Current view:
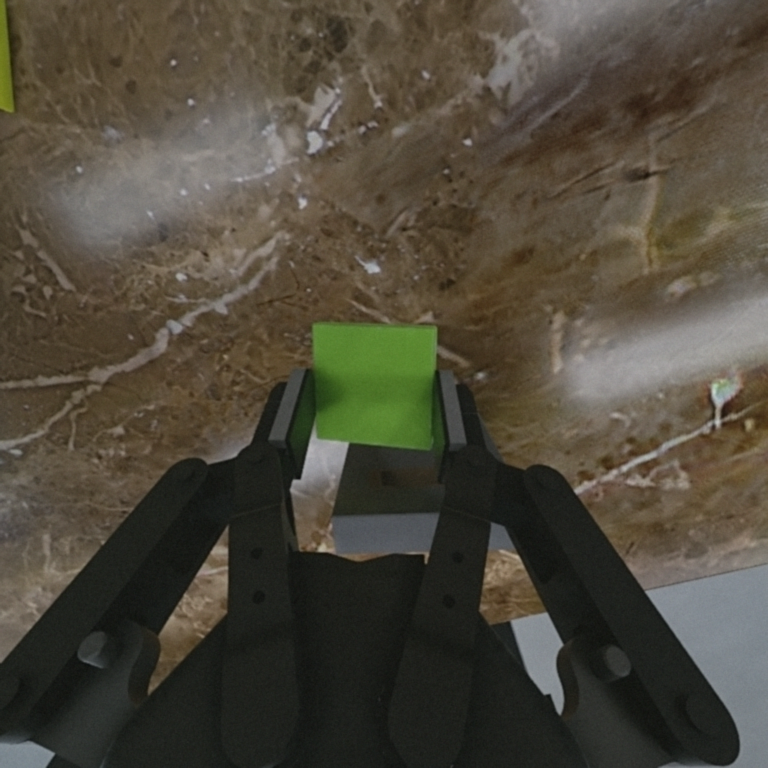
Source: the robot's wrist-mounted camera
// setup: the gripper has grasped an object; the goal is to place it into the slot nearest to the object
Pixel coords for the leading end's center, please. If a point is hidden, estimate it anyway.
(374, 441)

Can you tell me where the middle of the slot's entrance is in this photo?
(434, 476)

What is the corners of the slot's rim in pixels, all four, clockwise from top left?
(380, 471), (486, 466), (492, 482), (379, 486)

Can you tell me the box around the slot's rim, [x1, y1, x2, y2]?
[379, 466, 492, 486]

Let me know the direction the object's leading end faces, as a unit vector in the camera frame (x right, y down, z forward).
[-0.01, 0.97, 0.24]

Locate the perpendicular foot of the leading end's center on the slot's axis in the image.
(433, 428)

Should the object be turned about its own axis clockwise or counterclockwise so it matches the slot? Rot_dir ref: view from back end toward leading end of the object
Counterclockwise

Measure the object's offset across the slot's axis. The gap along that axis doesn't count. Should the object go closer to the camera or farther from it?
Farther

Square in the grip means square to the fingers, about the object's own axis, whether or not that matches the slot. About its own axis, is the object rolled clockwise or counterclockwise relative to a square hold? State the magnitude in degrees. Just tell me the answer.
Clockwise, 10.9°

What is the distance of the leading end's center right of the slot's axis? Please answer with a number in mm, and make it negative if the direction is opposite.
-25.8

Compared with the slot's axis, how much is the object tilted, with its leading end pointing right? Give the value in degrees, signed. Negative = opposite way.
-4.0

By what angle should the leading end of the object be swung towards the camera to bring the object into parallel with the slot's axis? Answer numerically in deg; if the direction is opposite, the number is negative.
-6.1

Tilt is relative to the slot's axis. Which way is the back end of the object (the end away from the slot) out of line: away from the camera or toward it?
Away from the camera

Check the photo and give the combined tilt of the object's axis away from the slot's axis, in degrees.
7.3°
